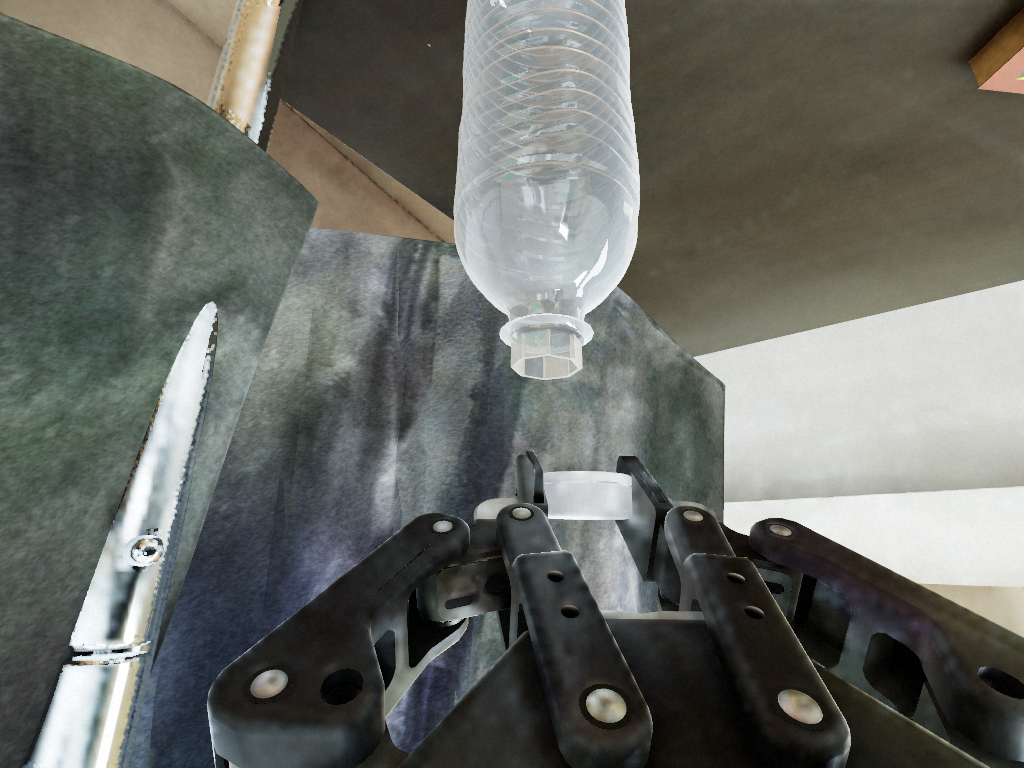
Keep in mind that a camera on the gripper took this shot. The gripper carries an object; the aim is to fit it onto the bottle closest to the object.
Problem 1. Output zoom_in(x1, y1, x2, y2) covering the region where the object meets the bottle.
zoom_in(380, 270, 670, 560)
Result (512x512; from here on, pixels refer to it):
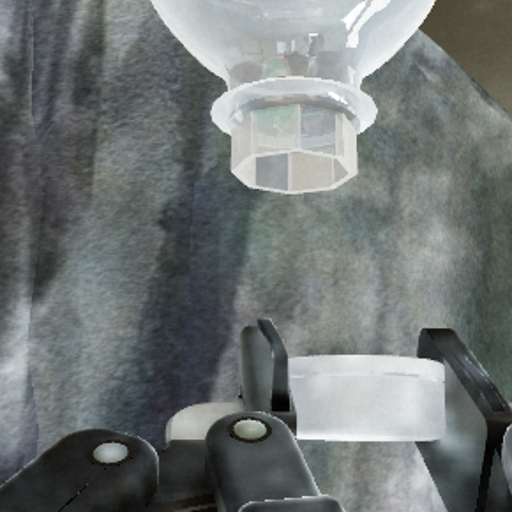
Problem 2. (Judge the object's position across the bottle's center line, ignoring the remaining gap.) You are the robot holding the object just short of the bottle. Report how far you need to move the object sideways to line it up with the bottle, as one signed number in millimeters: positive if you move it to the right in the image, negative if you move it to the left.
-10.7 mm
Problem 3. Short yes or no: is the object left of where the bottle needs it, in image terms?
No
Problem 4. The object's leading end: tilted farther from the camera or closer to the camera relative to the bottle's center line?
closer
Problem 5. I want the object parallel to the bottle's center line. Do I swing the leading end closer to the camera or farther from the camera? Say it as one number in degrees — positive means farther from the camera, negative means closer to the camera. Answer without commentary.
3
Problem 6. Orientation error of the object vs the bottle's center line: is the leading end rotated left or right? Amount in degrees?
0°
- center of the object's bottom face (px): (357, 364)
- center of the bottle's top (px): (294, 173)
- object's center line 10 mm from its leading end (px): (358, 424)
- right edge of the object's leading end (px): (443, 365)
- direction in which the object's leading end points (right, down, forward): [0.02, -0.96, 0.28]
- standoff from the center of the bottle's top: 35.5 mm
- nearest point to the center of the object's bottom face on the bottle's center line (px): (294, 364)
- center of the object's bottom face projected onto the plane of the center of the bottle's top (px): (352, 171)
